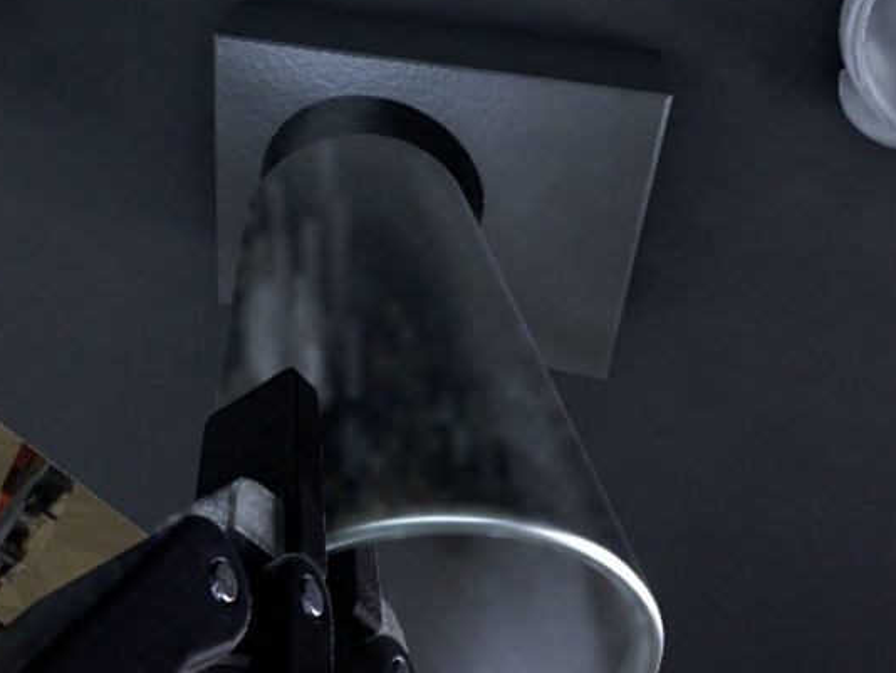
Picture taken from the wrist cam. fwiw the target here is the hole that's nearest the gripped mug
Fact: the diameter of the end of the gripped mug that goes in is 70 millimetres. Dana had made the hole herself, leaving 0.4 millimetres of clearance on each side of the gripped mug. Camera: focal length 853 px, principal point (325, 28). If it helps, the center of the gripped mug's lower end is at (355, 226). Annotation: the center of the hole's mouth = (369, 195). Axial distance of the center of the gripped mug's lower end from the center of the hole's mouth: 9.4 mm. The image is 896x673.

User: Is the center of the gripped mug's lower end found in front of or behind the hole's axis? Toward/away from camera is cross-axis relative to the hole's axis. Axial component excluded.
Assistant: Behind
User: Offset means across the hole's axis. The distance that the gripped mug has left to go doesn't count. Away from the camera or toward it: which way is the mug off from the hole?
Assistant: away
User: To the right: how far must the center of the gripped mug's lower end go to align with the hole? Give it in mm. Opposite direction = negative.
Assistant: 1
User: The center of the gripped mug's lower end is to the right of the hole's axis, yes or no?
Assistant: No
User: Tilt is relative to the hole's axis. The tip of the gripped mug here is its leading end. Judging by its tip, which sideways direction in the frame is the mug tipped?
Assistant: Left
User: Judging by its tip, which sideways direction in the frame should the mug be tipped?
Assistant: Right
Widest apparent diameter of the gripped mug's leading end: 221 px
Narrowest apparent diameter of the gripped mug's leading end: 178 px
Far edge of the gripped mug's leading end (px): (330, 310)
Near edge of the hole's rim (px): (399, 101)
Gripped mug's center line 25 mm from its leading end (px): (363, 282)
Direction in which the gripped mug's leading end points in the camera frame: [-0.06, -0.42, 0.91]
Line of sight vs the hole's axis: 36.2 degrees
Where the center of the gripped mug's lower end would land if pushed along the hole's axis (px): (361, 208)
